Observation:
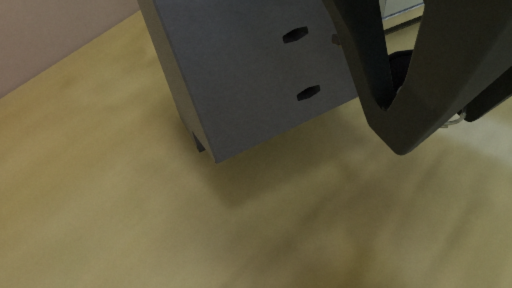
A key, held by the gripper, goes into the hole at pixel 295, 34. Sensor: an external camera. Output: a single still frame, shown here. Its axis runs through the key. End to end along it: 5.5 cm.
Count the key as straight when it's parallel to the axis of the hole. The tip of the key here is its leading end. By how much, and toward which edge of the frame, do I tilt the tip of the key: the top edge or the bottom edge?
9.5° toward the bottom edge
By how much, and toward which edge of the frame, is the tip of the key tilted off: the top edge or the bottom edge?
9.5° toward the top edge
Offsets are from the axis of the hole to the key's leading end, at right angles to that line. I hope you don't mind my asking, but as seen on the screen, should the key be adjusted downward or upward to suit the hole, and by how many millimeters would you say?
Downward, 3.0 mm
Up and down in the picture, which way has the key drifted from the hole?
Up
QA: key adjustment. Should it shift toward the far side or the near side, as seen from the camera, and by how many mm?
Near side, 9.9 mm
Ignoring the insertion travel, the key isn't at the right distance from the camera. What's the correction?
Bring it closer to the camera.
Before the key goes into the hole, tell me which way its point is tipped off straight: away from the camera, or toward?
Toward
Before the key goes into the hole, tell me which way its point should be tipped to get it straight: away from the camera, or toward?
Away
